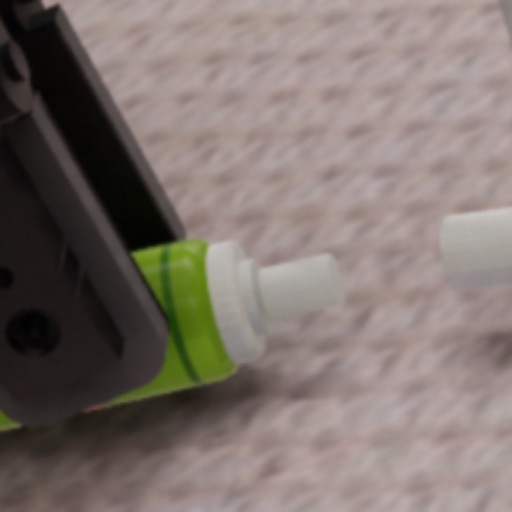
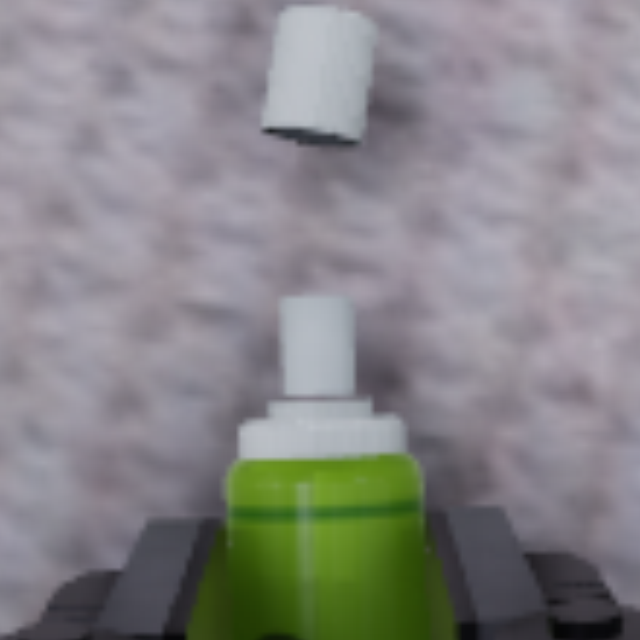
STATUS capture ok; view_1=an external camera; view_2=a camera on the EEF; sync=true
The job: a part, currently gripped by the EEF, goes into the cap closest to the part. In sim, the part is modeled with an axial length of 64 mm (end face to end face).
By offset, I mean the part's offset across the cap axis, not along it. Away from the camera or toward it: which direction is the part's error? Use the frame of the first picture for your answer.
Toward the camera.
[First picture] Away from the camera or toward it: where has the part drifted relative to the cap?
Toward it
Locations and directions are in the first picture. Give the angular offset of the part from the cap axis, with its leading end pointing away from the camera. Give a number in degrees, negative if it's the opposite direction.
9
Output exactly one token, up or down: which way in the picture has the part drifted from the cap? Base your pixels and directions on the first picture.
down
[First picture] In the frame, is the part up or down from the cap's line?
It's down from the line in the frame.
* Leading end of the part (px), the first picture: [336, 278]
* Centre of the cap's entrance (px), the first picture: [453, 253]
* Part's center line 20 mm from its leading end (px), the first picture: [178, 315]
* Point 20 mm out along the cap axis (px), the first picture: [298, 273]
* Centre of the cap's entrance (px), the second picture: [311, 136]
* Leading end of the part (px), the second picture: [316, 297]
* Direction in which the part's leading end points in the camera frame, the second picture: [-0.04, -0.98, 0.19]
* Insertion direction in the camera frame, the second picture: [0.14, -0.97, 0.21]
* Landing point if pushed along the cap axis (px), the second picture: [339, 140]
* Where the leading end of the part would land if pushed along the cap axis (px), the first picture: [448, 264]
